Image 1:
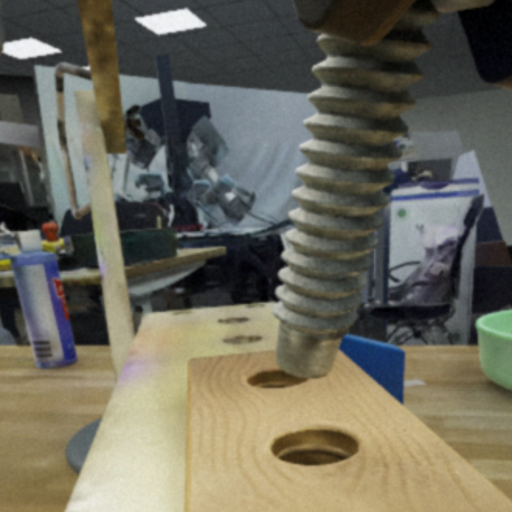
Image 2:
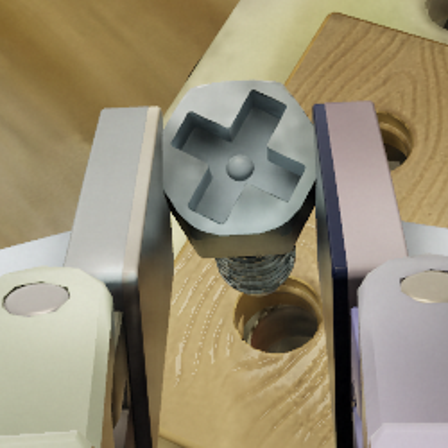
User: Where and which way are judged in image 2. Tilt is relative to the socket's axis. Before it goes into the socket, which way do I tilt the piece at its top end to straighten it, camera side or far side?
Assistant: Far side

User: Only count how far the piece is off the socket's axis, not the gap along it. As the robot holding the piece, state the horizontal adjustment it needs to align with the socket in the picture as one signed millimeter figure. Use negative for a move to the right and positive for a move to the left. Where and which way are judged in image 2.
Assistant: -1.8 mm
